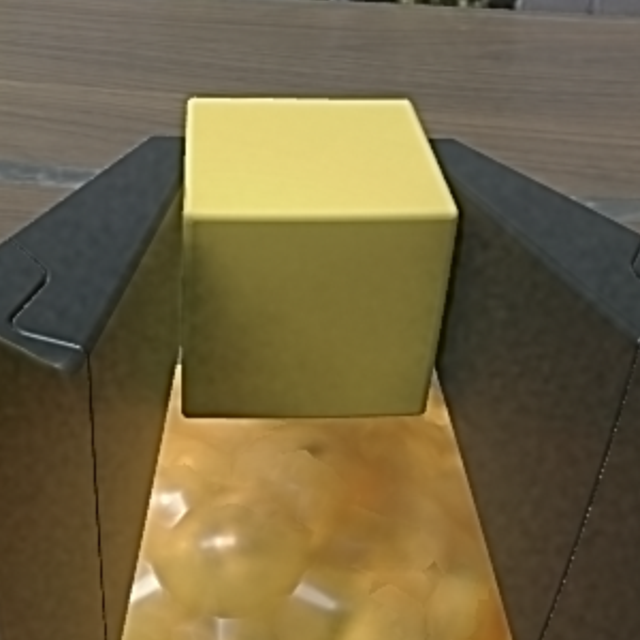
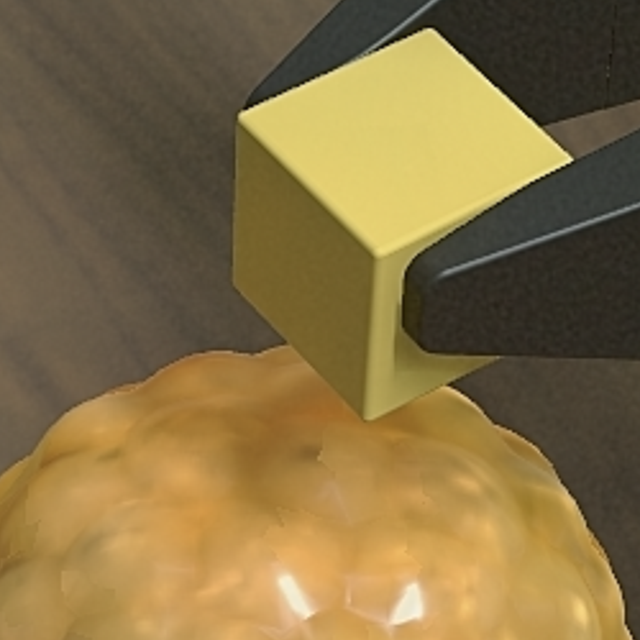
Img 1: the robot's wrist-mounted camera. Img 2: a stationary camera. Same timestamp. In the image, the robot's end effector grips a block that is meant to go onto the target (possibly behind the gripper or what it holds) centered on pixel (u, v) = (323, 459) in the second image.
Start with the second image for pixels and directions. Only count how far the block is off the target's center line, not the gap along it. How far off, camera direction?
2.0 mm too far from the camera.
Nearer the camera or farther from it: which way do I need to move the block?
Nearer the camera.
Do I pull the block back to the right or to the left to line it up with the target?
left
